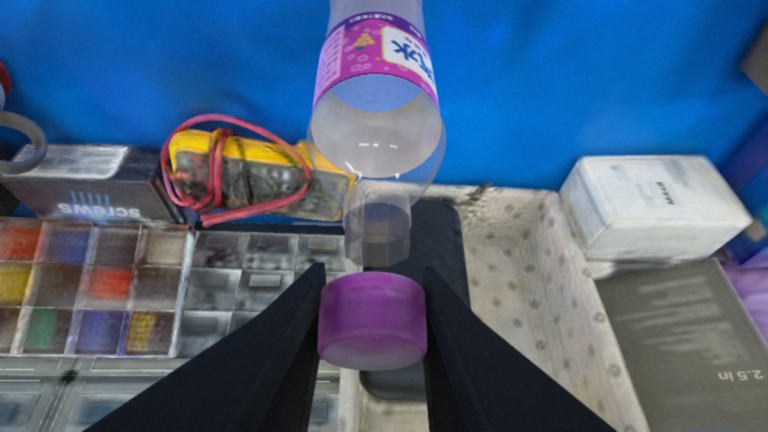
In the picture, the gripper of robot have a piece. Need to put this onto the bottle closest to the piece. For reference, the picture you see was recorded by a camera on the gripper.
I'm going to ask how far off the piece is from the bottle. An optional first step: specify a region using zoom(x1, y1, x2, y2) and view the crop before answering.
zoom(190, 90, 470, 370)
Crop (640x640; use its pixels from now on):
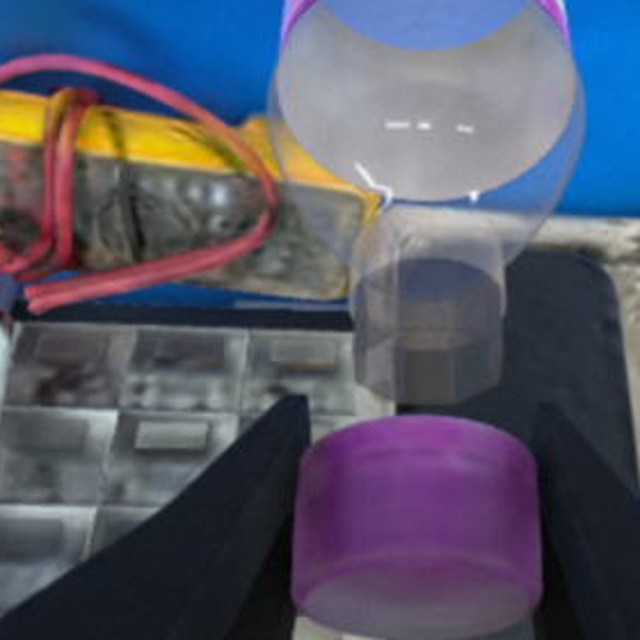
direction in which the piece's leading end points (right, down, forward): [-0.01, -0.79, 0.61]
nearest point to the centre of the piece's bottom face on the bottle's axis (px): (429, 517)
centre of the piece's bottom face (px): (417, 472)
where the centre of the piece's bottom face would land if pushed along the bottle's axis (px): (417, 315)
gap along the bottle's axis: 24.5 mm
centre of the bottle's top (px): (427, 368)
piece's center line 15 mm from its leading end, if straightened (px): (417, 590)
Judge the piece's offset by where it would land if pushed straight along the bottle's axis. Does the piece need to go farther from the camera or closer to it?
Farther from the camera, by 14.4 mm.
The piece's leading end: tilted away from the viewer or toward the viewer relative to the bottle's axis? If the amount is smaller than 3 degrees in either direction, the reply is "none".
none
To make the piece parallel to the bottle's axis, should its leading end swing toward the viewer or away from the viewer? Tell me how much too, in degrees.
toward, 1 degree
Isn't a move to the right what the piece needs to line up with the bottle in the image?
Yes
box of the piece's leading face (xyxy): [298, 413, 536, 520]
